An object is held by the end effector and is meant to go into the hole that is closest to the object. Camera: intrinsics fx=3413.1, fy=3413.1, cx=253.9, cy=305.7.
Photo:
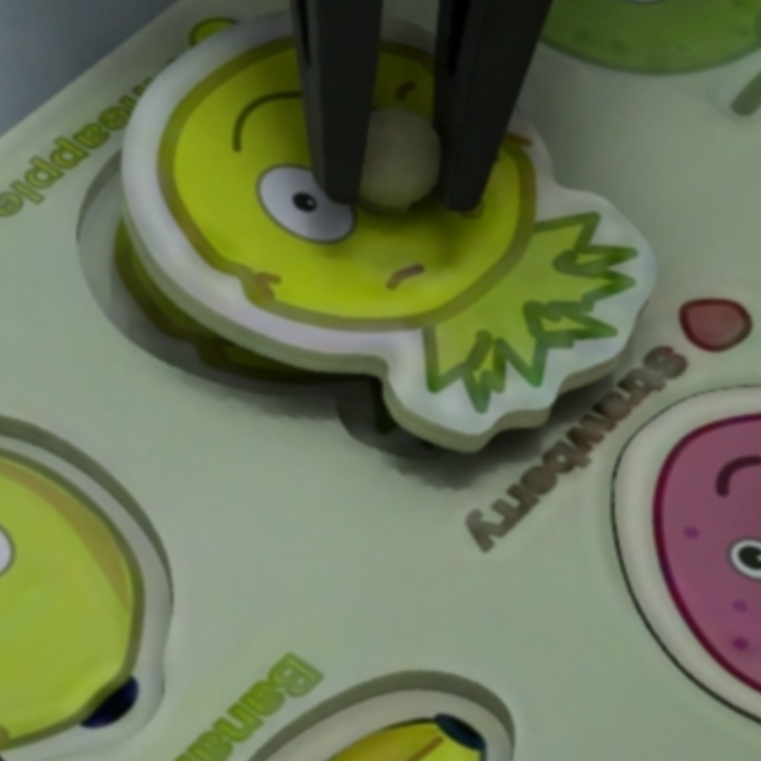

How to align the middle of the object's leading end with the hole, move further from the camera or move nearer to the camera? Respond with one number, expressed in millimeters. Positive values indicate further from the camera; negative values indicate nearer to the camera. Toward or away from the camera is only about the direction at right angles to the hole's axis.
6

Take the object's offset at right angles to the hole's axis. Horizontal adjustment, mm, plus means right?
-5 mm

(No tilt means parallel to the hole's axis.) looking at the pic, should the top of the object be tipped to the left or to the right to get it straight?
left

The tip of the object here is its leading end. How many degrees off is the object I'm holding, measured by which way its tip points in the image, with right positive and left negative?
-6°

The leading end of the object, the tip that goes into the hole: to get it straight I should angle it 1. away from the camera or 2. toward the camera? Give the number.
2

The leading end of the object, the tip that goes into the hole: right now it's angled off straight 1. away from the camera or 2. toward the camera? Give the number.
1
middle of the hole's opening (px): (338, 262)
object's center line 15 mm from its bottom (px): (403, 149)
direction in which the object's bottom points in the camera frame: [-0.13, 0.58, 0.80]
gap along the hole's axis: 13 mm
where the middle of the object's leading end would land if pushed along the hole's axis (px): (375, 300)
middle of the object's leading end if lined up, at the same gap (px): (344, 189)
